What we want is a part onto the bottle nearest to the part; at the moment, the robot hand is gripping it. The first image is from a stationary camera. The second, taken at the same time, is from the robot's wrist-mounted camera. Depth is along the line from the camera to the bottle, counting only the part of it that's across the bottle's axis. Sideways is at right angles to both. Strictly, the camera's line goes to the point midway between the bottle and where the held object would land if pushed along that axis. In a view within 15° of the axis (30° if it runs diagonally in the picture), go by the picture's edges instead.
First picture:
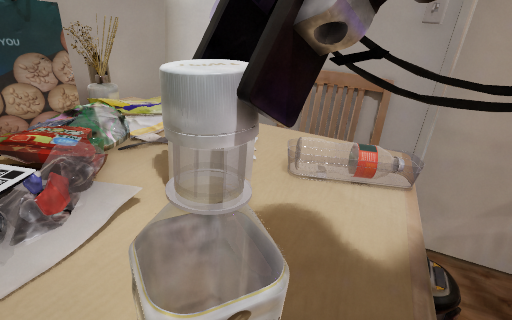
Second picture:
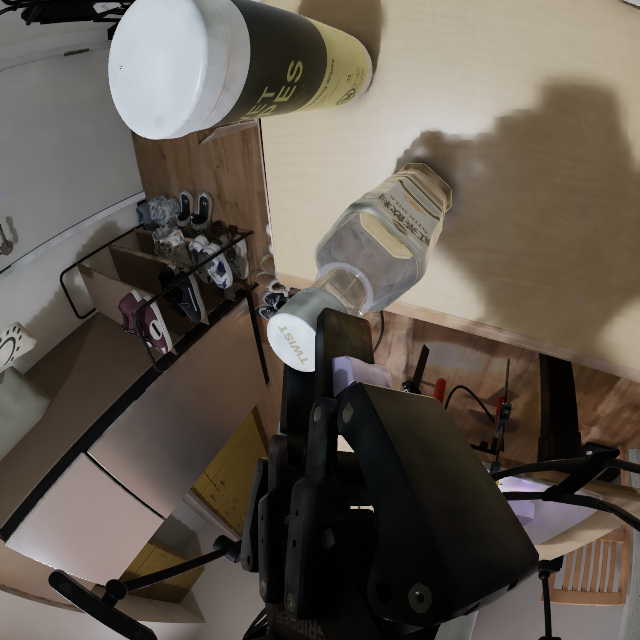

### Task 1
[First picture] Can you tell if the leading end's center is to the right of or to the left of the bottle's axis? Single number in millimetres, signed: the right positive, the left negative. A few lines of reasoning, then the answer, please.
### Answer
Leading end at (212, 130), bottle at (210, 137)
Gap along the axis ≈ 3.1 mm
Pushed straight on, it lands at (212, 138)
Its miss has a component of 1.7 px to the right
Scale that way ≈ 2.89 px/mm
Offset = 1.7 / 2.89 = 0.6 mm
Answer: 0.6
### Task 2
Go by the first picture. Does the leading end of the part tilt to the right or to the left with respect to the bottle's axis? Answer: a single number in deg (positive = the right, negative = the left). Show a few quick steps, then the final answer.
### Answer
Leading end at (212, 130)
20 mm back along its center line: (208, 70)
If it were straight, that would be at (214, 70)
The difference has a component of 5.5 px to the left
At about 3.22 px/mm, that's 5.5 / 3.22 = 1.7 mm
Its tail end leans asin(1.7 / 20) = 5° that way, so its leading end points to the right
Answer: 5
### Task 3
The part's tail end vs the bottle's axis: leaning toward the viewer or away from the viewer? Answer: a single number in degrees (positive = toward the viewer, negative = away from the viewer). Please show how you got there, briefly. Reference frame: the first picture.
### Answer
If it were straight, the part would be seen about 71° from end-on
It's seen about 70° from end-on
Its tail end leans 71 - 70 = 1° toward the viewer, so its leading end points away from the viewer
Answer: 1
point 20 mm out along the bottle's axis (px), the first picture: (212, 79)
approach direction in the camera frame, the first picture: [-0.09, 0.91, 0.40]
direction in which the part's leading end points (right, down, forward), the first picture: [-0.01, 0.90, 0.43]
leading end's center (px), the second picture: (320, 318)
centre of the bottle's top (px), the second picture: (325, 313)
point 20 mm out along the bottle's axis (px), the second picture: (304, 340)
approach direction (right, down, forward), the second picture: [0.45, -0.57, 0.69]
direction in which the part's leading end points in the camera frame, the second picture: [0.51, -0.50, 0.70]
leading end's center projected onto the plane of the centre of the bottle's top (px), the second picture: (323, 315)
